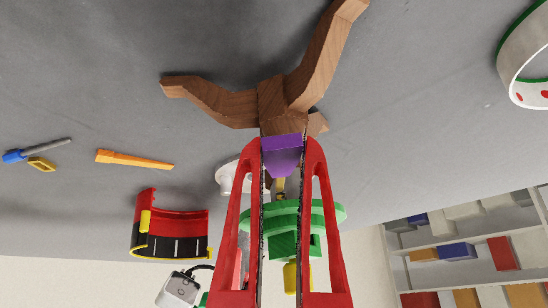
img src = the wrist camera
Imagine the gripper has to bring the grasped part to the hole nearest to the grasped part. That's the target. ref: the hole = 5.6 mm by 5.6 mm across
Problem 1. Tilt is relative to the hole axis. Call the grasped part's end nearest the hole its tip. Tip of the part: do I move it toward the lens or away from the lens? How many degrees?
Toward the lens, 6°
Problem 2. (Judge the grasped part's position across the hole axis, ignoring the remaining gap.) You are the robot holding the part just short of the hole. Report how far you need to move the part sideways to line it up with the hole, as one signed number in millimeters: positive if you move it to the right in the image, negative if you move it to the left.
+1.6 mm
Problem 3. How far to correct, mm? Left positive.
-1.6 mm
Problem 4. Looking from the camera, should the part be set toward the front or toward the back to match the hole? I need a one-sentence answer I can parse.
It should be set toward the front.
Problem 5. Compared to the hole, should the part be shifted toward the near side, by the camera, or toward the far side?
Toward the near side, 2.0 mm.
